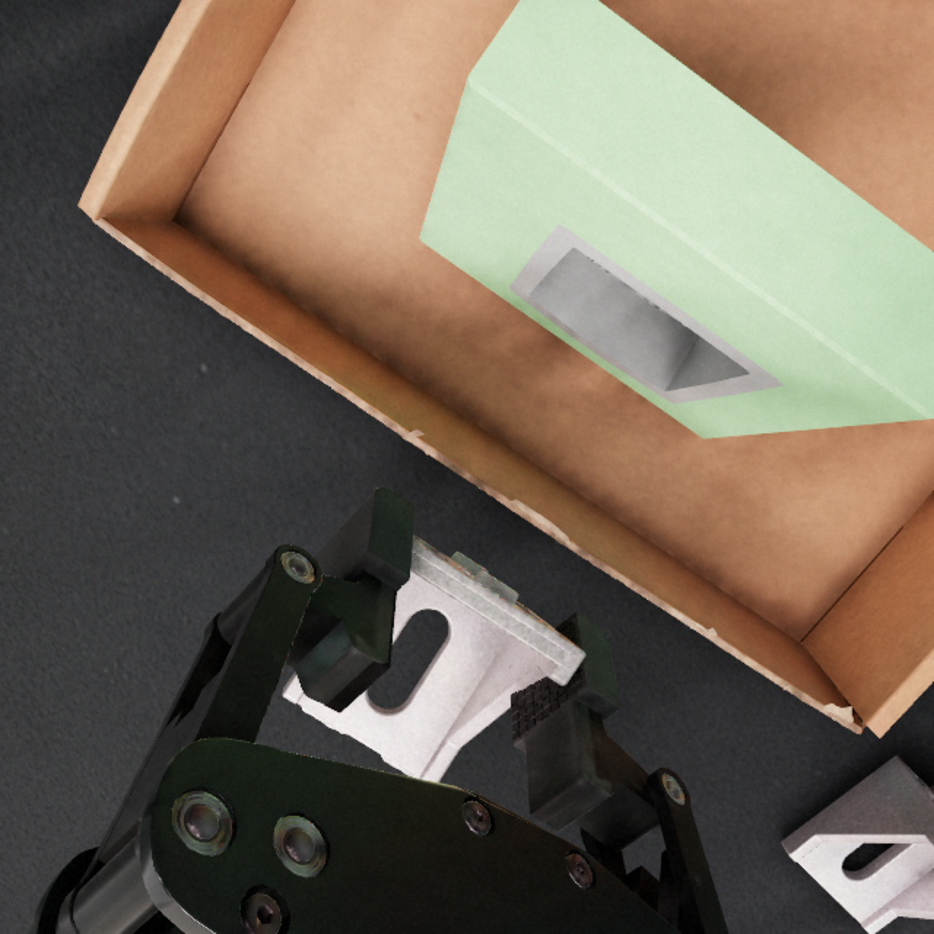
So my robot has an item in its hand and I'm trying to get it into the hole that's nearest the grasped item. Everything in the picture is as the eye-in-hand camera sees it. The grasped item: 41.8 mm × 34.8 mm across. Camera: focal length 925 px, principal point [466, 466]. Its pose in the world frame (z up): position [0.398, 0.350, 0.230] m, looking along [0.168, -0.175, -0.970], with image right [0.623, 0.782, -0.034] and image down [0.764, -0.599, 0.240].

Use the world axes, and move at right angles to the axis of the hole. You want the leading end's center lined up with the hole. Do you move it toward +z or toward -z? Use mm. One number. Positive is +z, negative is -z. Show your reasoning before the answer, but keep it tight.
Move to the right ≈ -2.7 mm, along [0.93, 0.34, 0.17]
Move away from the viewer ≈ -0.4 mm, along [0.25, -0.22, -0.94]
z: -2.7 × 0.17 + -0.4 × -0.94 = -0.1 mm
Final answer: -0.1
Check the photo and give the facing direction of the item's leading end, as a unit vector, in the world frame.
[-0.29, 0.91, -0.29]
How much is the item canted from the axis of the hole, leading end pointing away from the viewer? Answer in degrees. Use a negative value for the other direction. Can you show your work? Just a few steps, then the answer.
Leading end at [485, 570]
30 mm back along its center line: [394, 711]
If it were straight, that would be at [393, 711]
The difference has a component of 0.1 px away from the viewer
At about 1.07 px/mm, that's 0.1 / 1.07 = 0.1 mm
Its back end leans asin(0.1 / 30) = 0° that way
Final answer: 0
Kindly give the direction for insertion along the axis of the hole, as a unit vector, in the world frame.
[-0.28, 0.92, -0.29]
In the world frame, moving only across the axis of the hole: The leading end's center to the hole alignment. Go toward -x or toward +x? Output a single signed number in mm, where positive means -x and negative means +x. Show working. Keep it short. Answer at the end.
Move to the right ≈ -2.7 mm, along [0.93, 0.34, 0.17]
Move away from the viewer ≈ -0.4 mm, along [0.25, -0.22, -0.94]
x: -2.7 × 0.93 + -0.4 × 0.25 = -2.6 mm
Final answer: 2.6
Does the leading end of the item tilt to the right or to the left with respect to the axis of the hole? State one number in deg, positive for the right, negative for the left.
0
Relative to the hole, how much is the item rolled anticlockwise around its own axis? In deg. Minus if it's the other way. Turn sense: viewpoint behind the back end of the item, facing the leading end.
-1
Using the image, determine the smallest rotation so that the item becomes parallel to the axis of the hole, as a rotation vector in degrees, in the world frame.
[0, 0, 0]
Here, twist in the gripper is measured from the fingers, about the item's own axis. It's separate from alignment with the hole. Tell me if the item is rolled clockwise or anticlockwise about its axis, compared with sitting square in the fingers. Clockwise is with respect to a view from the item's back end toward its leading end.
anticlockwise
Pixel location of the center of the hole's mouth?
[625, 330]
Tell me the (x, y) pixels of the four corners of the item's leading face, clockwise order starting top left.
[455, 549], [488, 570], [521, 595], [481, 569]
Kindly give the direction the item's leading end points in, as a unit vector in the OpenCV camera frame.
[0.54, -0.84, 0.07]
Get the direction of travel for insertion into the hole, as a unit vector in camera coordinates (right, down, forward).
[0.55, -0.83, 0.07]
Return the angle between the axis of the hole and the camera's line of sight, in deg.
74
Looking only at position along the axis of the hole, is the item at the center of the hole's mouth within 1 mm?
no
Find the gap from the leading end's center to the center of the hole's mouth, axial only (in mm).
51.1
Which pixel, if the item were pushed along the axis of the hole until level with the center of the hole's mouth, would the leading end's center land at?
[636, 338]
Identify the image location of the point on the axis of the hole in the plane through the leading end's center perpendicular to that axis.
[472, 562]
